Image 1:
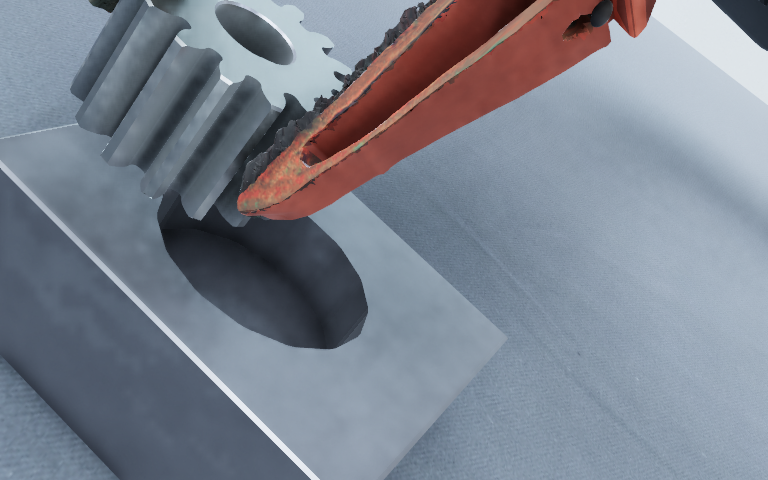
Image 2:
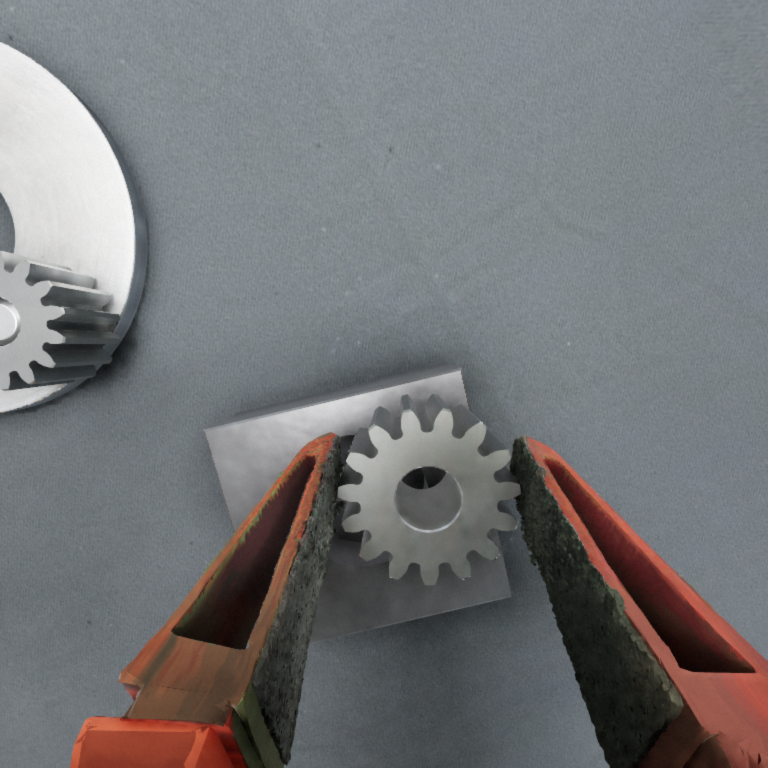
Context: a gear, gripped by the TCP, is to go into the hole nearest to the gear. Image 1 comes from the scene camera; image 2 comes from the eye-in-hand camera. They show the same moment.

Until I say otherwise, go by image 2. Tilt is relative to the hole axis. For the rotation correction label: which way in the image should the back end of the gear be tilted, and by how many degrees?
Right, 3.0°
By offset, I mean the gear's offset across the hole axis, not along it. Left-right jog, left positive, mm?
19.8 mm
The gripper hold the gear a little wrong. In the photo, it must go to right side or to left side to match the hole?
Left side
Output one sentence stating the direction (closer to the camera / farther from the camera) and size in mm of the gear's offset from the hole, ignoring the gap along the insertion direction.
The gear is 15.9 mm closer to the camera.
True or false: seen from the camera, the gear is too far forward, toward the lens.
True
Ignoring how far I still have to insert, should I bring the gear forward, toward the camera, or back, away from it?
I should bring it back.
